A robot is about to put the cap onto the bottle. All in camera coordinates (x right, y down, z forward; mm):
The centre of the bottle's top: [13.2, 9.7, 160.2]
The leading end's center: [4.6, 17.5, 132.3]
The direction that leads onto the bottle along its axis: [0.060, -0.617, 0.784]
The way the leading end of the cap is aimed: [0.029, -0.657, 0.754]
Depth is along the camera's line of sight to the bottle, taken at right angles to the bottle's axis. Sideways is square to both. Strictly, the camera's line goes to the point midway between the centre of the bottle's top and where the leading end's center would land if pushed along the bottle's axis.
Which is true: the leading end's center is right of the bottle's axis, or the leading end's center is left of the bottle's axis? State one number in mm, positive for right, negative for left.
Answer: -7

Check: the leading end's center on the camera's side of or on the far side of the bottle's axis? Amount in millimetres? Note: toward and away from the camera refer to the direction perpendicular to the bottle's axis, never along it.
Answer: 11 mm to the camera's side

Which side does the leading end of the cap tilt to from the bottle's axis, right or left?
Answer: Left

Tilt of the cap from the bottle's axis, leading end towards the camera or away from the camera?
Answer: Towards
